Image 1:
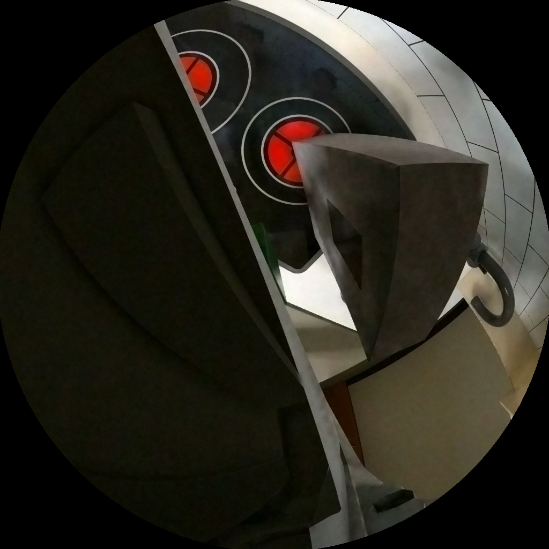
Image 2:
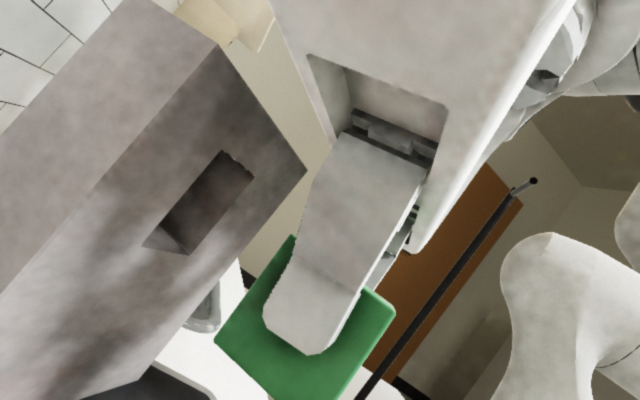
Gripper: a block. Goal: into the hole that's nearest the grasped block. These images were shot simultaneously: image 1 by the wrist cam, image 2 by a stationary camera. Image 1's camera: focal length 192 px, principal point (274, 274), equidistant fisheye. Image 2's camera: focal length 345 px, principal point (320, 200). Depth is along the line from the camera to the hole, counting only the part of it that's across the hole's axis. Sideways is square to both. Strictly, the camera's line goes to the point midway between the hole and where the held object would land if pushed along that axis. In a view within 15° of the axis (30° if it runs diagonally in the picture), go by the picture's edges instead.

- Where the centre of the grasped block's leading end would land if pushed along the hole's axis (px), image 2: (199, 224)
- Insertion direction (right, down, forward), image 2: [-0.75, -0.57, 0.32]
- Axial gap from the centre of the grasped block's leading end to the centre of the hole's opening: 33 mm

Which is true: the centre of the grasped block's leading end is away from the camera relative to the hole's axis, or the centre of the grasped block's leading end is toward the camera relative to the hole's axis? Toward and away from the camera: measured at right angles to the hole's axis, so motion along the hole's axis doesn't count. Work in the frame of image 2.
Away
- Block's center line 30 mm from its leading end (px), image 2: (340, 347)
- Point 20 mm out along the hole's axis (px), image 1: (300, 251)
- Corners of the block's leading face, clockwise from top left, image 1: (261, 220), (277, 257), (288, 305), (268, 262)
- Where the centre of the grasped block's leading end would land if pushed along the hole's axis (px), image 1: (339, 241)
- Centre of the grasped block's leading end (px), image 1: (273, 259)
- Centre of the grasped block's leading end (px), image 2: (265, 285)
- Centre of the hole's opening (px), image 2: (204, 207)
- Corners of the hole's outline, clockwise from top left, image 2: (222, 148), (255, 176), (189, 255), (139, 246)
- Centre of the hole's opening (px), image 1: (343, 239)

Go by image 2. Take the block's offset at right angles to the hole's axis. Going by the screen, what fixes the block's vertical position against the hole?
Bring it higher

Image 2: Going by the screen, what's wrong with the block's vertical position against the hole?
It's low

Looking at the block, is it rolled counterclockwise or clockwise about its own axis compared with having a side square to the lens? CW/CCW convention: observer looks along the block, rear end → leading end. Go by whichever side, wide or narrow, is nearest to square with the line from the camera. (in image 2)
Counterclockwise

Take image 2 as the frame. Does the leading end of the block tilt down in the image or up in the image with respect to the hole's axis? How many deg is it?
Down, 3°

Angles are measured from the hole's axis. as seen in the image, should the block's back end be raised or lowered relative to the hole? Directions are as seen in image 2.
it should be lowered.
